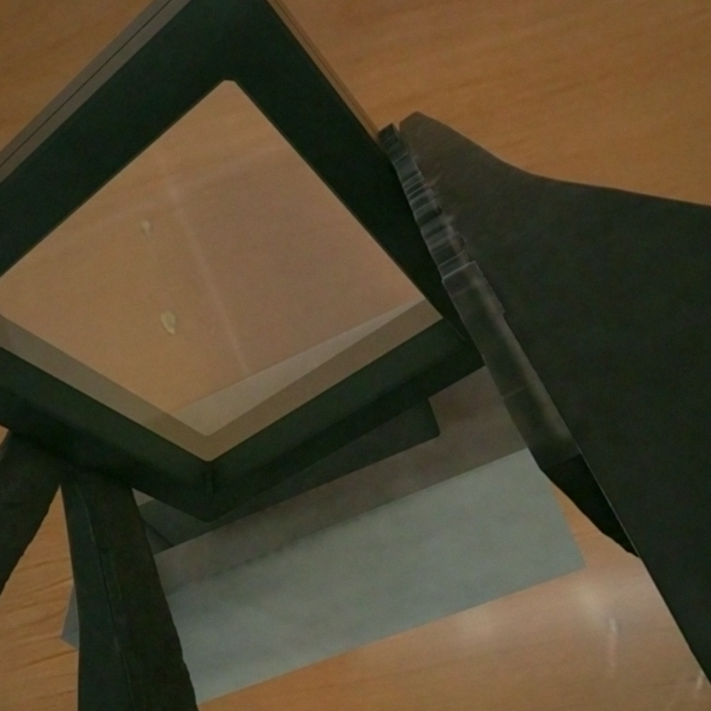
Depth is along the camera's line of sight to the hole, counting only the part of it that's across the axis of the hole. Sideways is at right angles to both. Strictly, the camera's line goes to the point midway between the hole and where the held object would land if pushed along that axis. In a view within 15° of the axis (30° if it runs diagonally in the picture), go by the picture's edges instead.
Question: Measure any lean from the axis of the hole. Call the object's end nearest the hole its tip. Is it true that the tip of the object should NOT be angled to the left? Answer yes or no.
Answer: no
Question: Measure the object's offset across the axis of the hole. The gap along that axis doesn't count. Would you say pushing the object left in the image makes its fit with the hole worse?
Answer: No
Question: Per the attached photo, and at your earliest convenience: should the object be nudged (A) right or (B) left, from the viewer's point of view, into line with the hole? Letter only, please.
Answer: B
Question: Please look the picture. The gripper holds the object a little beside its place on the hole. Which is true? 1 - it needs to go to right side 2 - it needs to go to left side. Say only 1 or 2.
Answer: 2
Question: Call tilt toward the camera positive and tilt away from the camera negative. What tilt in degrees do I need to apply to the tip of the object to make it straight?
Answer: +3°
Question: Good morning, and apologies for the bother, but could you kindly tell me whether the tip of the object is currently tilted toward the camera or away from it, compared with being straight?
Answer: Away
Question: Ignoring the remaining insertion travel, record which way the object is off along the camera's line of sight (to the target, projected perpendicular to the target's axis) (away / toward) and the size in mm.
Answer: Toward, 10.3 mm
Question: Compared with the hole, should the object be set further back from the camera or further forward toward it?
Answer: Further back
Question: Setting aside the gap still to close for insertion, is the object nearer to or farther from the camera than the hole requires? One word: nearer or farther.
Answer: nearer
